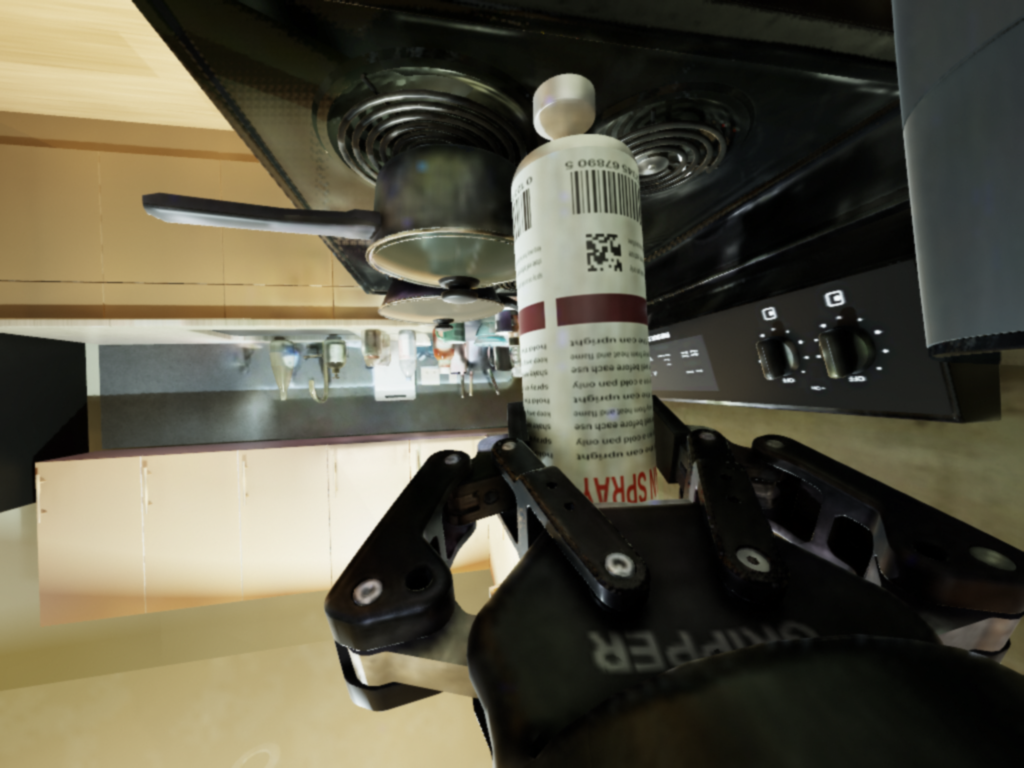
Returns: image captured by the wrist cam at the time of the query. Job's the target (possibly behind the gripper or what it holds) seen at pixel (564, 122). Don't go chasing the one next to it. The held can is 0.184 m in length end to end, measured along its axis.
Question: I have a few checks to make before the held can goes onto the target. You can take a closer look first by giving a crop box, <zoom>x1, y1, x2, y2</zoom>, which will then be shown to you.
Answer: <zoom>390, 0, 740, 350</zoom>
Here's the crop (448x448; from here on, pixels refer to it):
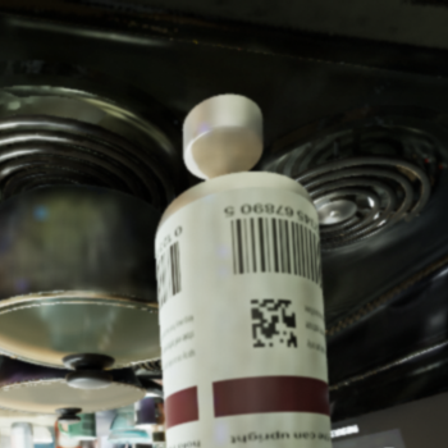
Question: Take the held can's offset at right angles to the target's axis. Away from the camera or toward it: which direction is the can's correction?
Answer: Toward the camera.
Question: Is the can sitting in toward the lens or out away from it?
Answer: out
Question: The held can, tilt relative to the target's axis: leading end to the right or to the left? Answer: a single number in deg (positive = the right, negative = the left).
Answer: -1.4
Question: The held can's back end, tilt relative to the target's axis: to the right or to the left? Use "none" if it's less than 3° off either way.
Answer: none
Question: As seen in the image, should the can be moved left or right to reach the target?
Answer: Left
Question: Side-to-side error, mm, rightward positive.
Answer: 2.6 mm
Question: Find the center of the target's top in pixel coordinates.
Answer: (223, 156)
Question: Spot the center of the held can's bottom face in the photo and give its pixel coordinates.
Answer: (233, 221)
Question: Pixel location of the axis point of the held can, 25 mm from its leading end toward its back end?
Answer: (237, 295)
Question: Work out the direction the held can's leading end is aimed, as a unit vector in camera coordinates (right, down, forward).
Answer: [-0.06, -1.00, 0.01]
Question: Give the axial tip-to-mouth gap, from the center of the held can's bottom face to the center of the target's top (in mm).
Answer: 20.9 mm
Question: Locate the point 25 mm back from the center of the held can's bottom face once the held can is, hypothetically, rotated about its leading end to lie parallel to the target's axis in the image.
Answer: (235, 296)
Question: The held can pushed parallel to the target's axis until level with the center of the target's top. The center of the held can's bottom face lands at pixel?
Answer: (231, 158)
